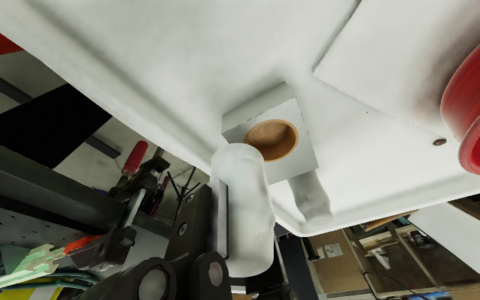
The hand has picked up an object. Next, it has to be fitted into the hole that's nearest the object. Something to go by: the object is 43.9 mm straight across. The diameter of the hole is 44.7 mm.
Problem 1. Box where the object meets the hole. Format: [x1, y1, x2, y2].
[80, 60, 310, 290]
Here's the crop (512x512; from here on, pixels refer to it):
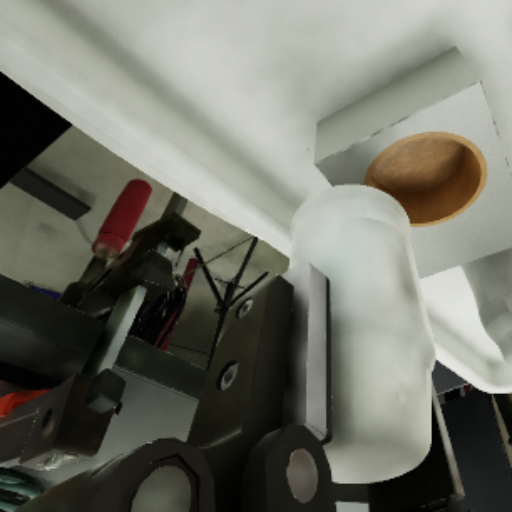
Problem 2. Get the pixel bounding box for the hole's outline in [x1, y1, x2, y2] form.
[369, 137, 481, 223]
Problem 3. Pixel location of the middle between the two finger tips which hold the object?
[347, 319]
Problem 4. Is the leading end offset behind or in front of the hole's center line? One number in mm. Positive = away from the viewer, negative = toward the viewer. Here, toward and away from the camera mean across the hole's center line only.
0.3
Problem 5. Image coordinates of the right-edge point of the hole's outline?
[481, 175]
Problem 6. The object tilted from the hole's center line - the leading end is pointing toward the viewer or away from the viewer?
Away
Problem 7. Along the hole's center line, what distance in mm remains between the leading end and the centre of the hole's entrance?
19.1 mm
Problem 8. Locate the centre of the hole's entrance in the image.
[424, 185]
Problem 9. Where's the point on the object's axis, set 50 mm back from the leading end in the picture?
[357, 363]
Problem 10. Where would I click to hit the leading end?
[350, 233]
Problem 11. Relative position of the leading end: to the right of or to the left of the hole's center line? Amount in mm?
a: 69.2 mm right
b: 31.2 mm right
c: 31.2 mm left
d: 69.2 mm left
c
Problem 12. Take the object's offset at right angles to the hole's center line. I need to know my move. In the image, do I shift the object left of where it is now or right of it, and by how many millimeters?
Right of it, 31.2 mm
